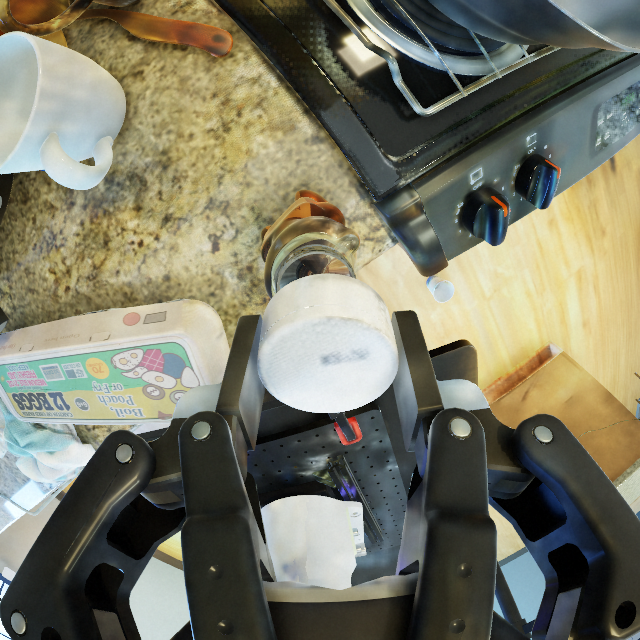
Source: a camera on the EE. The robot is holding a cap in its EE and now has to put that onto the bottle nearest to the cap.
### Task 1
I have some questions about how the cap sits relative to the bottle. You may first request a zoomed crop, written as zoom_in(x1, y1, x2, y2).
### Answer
zoom_in(210, 220, 410, 420)
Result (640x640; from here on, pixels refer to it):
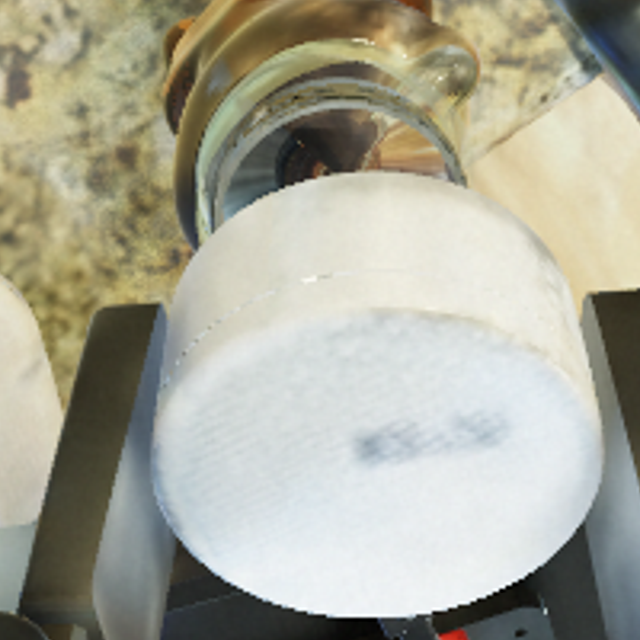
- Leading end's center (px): [372, 348]
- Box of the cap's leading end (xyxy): [168, 169, 574, 488]
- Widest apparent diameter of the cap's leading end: 408 px
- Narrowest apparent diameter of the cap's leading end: 318 px
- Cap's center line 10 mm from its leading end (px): [375, 417]
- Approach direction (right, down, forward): [-0.09, -0.44, 0.89]
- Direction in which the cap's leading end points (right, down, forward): [-0.01, -0.61, 0.79]
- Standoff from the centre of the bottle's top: 33.5 mm
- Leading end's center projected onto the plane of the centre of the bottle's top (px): [343, 228]
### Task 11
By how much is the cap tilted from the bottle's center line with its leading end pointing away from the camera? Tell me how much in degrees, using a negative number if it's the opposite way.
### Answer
-11
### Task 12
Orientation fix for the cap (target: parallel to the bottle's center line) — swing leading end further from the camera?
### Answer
Yes
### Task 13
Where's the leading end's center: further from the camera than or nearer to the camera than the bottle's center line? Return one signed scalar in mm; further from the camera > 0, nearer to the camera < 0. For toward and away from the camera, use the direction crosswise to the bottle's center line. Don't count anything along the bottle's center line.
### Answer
0.3
